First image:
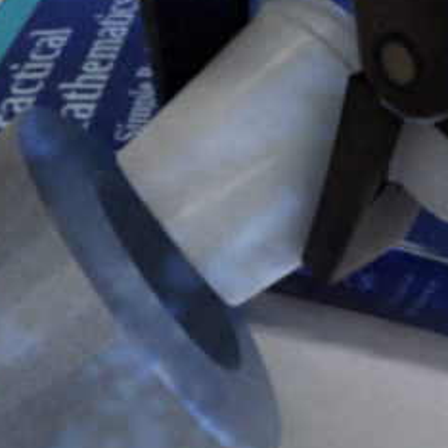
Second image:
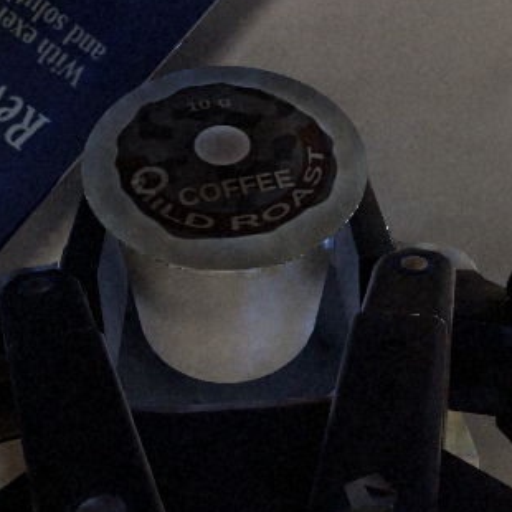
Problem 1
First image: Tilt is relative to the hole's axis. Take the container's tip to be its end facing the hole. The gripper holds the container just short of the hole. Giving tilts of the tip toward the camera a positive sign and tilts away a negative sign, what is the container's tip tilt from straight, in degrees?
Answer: +4°

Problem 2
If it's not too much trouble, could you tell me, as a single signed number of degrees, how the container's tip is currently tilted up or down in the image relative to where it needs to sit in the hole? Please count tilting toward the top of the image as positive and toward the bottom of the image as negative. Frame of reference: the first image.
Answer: -2°

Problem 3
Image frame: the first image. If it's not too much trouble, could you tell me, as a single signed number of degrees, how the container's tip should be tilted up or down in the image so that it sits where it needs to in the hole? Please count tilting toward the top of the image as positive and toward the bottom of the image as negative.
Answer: +2°

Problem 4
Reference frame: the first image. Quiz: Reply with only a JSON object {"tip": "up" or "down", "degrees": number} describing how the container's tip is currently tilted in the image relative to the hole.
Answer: {"tip": "down", "degrees": 2}

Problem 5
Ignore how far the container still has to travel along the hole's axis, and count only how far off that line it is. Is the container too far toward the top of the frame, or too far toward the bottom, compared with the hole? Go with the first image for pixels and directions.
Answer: Too far toward the top

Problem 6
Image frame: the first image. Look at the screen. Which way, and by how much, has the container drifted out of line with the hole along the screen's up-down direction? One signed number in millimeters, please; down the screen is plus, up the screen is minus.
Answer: -5.4 mm

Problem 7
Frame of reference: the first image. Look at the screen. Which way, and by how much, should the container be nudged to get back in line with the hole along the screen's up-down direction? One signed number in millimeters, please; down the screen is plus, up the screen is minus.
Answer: +5.4 mm

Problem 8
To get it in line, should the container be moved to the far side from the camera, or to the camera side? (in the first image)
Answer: To the camera side, 2.6 mm.
